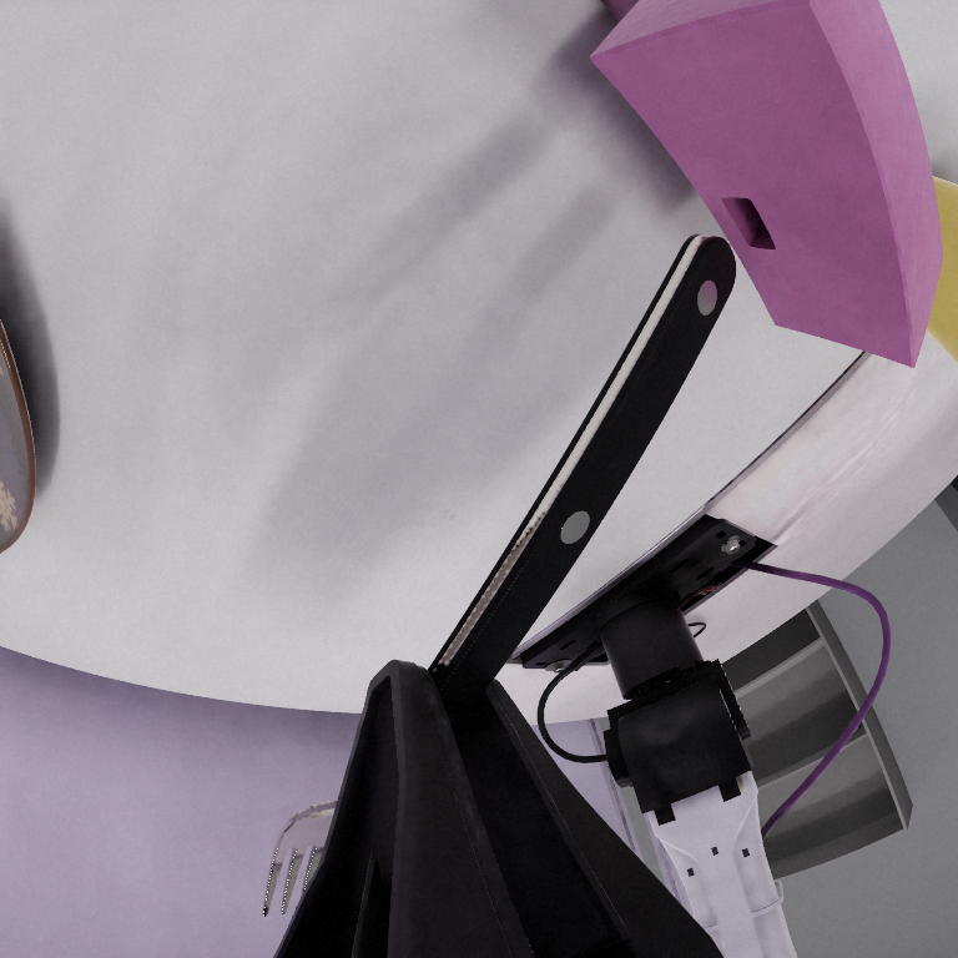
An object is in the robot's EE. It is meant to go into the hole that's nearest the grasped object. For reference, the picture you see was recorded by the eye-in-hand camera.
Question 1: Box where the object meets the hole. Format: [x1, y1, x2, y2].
[440, 100, 880, 540]
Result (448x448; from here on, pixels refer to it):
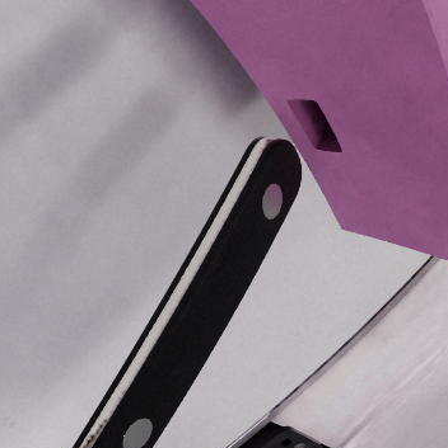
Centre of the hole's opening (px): (315, 126)
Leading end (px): (286, 146)
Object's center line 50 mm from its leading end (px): (153, 382)
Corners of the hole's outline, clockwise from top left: (284, 99), (316, 100), (344, 153), (314, 149)
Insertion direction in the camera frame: [0.51, -0.85, -0.13]
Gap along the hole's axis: 10.1 mm
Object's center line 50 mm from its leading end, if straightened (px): (153, 382)
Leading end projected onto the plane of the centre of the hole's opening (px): (304, 109)
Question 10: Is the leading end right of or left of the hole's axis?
Left
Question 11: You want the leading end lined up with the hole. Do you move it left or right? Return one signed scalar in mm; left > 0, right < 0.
-3.3
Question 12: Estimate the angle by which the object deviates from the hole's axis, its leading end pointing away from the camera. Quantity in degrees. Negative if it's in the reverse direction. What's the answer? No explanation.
0
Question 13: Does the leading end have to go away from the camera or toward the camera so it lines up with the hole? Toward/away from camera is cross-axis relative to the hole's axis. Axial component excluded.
Away
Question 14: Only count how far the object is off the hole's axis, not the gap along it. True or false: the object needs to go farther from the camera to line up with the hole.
True
